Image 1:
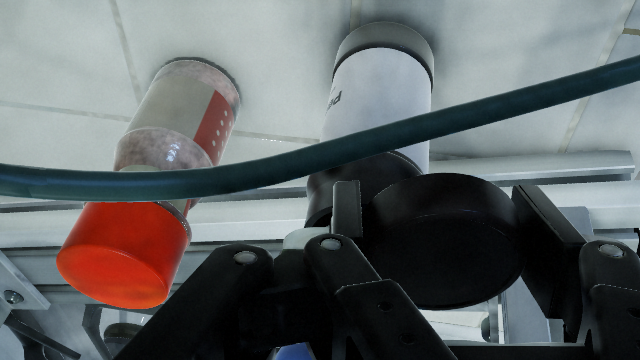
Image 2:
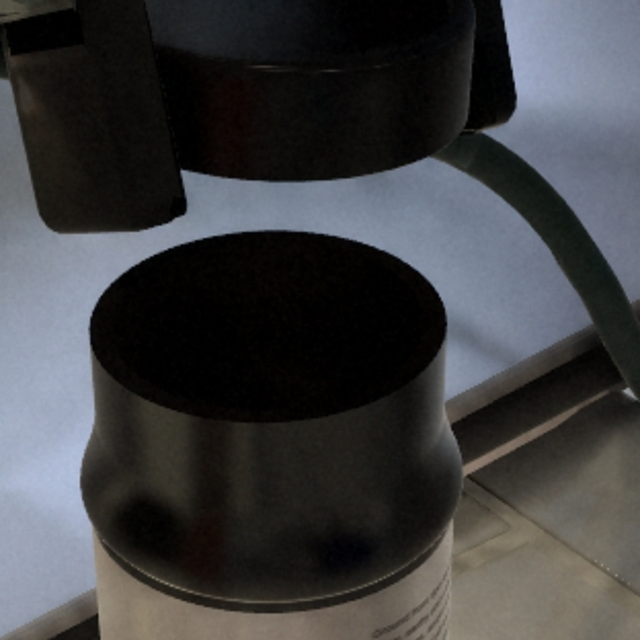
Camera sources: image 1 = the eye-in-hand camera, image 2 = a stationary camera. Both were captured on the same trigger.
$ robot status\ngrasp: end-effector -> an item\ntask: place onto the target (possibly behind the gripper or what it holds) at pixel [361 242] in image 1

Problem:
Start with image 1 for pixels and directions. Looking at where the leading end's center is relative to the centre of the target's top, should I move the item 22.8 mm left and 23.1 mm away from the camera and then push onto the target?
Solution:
No. Tilt the item's rear end 6 degrees left and 2 degrees away from the camera, pivoting on its leading end. Then make that move, and slide it straight on.
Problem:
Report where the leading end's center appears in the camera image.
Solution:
(436, 227)
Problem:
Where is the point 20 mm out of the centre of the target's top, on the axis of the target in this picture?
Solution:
(355, 294)
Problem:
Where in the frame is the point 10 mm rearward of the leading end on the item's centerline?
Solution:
(440, 255)
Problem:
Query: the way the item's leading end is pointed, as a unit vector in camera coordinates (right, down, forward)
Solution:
[0.05, -0.70, 0.71]
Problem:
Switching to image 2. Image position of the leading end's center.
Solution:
(278, 108)
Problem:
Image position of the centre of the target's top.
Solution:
(266, 319)
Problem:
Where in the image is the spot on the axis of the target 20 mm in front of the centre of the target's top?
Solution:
(264, 163)
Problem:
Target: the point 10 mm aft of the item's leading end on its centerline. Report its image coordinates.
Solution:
(281, 30)
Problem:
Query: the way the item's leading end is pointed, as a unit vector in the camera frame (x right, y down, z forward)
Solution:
[0.02, 0.87, 0.50]
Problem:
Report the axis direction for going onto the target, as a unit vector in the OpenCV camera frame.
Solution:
[0.08, 0.82, 0.57]
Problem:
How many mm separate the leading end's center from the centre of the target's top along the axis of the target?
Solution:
9.6 mm
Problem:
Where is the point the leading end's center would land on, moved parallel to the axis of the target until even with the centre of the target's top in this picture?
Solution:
(279, 178)
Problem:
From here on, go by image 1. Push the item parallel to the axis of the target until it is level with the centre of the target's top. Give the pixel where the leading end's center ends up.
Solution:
(436, 202)
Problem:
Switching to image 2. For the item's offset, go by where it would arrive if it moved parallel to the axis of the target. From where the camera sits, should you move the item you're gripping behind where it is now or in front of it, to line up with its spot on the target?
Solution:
In front
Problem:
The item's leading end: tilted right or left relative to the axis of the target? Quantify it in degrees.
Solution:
Left, 3 degrees
